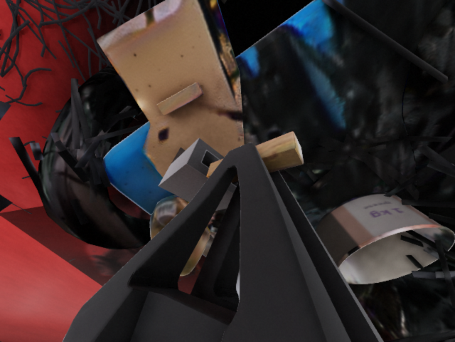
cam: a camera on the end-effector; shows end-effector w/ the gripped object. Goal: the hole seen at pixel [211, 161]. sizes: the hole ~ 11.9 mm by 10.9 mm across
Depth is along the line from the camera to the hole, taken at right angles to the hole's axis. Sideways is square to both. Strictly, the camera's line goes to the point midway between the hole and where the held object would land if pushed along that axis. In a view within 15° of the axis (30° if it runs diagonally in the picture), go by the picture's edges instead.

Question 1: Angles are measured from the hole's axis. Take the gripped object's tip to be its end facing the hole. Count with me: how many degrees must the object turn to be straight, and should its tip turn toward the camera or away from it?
7 degrees, away from the camera.

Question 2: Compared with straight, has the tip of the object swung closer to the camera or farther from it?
closer

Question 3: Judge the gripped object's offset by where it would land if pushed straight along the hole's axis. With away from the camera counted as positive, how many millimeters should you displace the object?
9.1 mm

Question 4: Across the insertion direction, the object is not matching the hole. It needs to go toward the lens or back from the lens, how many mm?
Back from the lens, 9.1 mm.

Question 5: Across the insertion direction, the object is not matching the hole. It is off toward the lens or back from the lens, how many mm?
Toward the lens, 9.1 mm.

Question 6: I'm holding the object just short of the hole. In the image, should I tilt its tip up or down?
Down

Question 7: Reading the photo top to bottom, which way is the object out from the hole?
Toward the bottom

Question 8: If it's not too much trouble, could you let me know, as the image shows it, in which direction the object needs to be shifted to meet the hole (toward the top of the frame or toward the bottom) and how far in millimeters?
Toward the top of the frame, 8.3 mm

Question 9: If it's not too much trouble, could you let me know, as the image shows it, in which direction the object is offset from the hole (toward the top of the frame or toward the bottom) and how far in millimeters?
Toward the bottom of the frame, 8.3 mm
